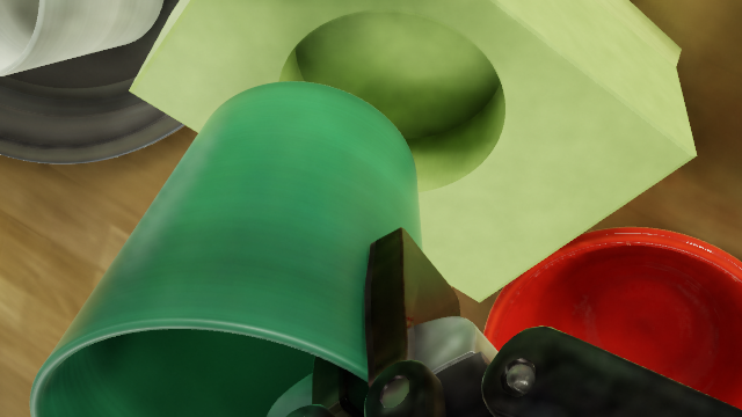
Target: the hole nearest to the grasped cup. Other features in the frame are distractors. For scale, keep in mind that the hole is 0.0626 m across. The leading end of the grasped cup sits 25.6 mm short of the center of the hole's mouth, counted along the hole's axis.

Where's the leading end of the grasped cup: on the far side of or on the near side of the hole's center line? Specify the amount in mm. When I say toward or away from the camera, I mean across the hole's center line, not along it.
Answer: 4.4 mm to the far side
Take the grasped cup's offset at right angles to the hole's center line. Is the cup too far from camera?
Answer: Yes
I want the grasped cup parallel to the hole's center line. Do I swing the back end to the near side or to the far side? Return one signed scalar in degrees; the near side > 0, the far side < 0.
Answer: -2
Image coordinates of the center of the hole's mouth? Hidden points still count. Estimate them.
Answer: [390, 110]
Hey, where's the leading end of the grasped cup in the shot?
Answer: [307, 169]
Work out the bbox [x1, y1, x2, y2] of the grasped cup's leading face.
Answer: [201, 77, 416, 246]
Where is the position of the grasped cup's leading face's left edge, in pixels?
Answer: [200, 146]
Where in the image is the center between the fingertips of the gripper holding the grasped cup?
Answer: [389, 278]
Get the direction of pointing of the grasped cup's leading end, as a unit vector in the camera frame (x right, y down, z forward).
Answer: [0.11, -0.67, 0.73]
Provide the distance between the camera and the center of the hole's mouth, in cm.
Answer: 23.2 cm
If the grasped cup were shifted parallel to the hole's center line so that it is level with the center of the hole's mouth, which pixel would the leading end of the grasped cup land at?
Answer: [323, 108]
